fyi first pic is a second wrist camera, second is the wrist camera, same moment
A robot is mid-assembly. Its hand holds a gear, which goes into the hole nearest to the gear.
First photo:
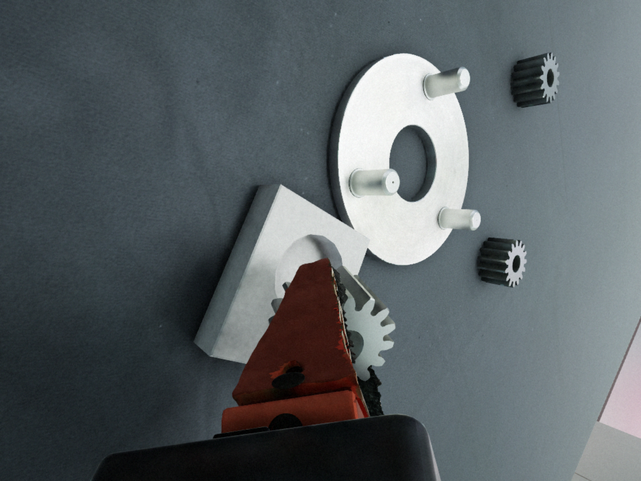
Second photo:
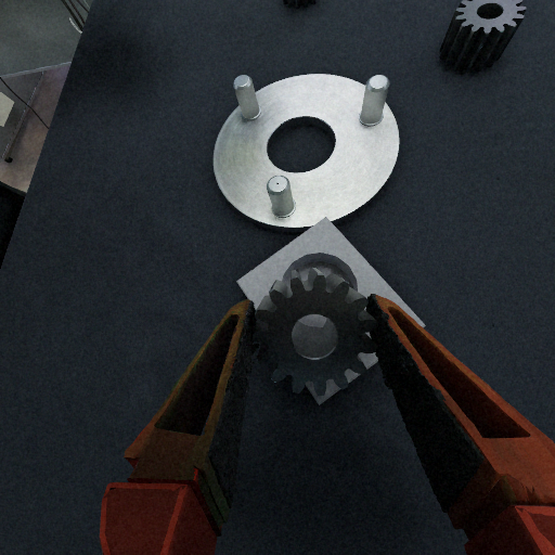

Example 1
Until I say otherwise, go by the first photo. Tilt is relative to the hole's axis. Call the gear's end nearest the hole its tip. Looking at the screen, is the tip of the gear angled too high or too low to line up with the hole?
Too high
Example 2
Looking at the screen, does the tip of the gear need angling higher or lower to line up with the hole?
Lower
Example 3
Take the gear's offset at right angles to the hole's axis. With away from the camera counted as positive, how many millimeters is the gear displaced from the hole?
-15 mm
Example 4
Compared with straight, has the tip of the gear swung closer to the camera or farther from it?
farther
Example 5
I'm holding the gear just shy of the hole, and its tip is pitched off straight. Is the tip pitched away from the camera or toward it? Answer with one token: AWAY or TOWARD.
AWAY
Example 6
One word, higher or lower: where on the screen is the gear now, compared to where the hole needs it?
lower
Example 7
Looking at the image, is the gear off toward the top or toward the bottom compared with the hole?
It's off toward the bottom of the image.
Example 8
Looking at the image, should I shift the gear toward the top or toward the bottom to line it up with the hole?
Shift it toward the top of the image.
